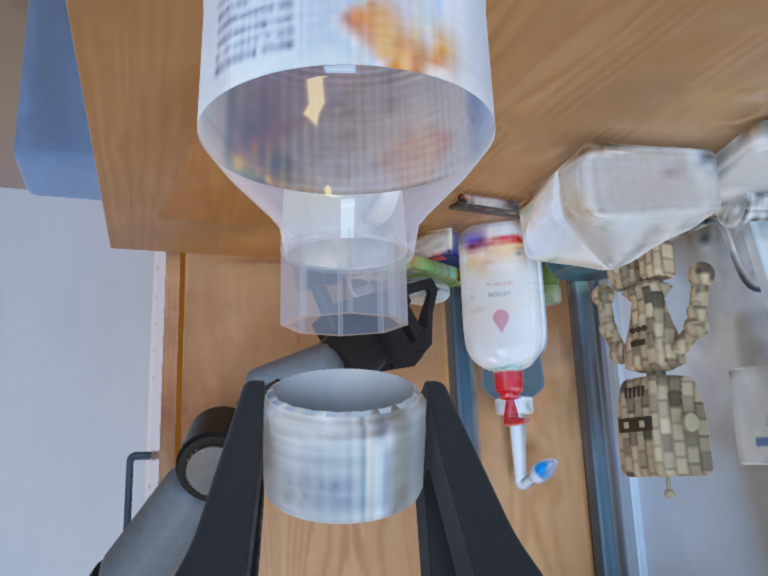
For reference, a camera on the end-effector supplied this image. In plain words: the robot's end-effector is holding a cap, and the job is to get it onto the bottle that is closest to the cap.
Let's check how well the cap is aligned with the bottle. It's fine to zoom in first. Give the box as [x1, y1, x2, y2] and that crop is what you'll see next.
[190, 220, 510, 540]
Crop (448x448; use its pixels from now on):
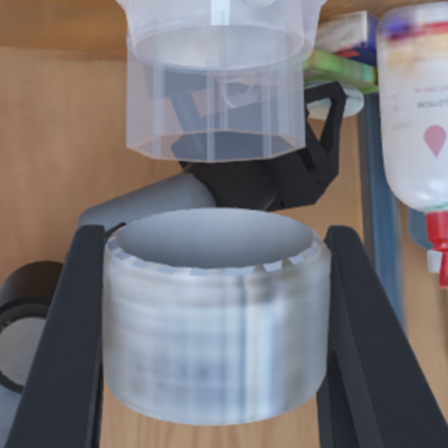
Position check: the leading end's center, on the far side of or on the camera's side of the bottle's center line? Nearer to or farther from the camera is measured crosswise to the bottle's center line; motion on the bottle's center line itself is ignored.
Camera's side
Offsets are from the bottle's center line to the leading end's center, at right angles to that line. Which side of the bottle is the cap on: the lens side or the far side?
the lens side
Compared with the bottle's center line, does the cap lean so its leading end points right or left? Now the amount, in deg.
Right, 1 degree
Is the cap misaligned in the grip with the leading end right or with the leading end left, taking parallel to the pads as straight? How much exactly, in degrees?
Left, 2 degrees
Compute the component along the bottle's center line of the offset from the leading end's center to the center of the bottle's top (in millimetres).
12.5 mm
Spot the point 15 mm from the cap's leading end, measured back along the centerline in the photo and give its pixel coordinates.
(215, 346)
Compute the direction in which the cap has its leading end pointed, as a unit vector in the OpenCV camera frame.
[0.01, -0.99, -0.17]
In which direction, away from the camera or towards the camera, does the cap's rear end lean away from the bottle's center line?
Away
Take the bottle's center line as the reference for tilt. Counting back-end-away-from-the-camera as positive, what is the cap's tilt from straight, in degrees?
24 degrees
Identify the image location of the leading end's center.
(215, 235)
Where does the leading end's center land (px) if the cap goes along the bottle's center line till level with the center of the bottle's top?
(214, 138)
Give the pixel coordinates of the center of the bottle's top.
(216, 147)
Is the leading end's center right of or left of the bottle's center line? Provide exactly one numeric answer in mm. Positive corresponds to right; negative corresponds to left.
-0.3
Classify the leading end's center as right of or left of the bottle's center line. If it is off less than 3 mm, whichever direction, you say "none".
none
